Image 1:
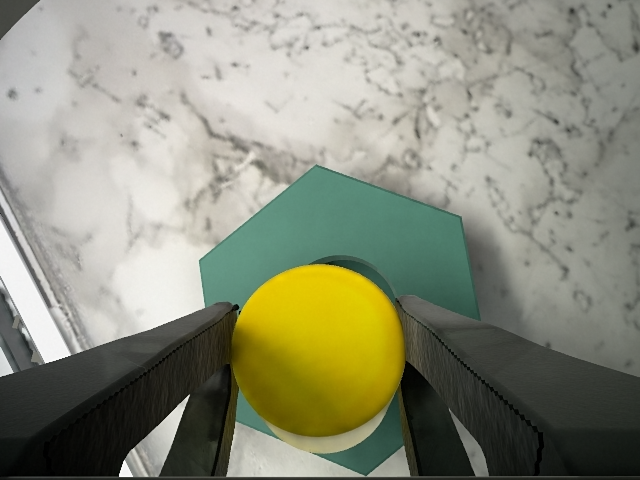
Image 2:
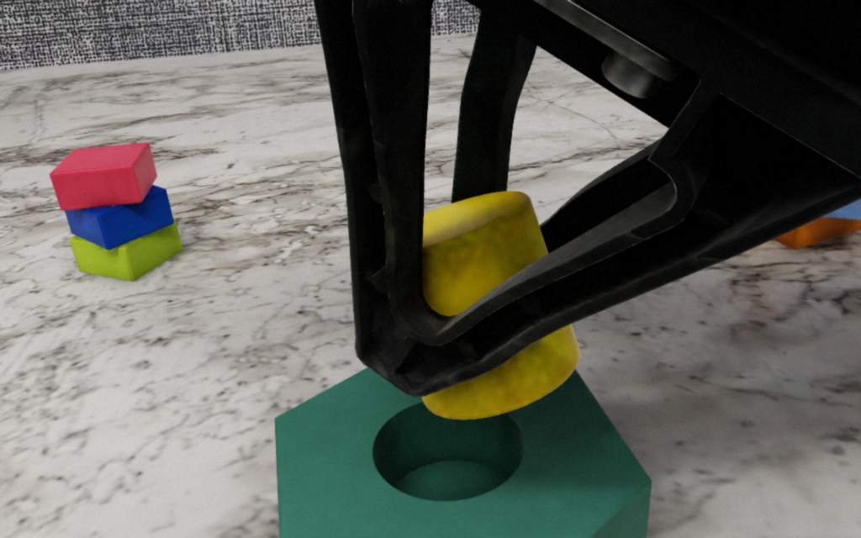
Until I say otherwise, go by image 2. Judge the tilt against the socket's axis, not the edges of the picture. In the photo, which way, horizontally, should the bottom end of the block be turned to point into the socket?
Left
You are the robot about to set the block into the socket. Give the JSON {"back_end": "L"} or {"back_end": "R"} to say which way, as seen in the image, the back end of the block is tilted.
{"back_end": "L"}
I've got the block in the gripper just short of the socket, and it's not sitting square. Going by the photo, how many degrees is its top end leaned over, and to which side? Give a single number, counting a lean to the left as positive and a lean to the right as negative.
16.3°
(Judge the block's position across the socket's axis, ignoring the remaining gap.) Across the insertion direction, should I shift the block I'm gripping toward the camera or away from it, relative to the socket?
I should shift it away from the camera.
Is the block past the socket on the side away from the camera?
No
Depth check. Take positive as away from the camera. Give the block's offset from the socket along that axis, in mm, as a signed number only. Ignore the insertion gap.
-8.2
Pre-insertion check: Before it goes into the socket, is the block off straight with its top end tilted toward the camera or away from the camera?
Its top end is tilted 11.4° away from the camera.
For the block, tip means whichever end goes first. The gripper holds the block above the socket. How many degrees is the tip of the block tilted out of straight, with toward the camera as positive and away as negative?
+11.4°
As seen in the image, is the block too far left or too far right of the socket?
Too far right
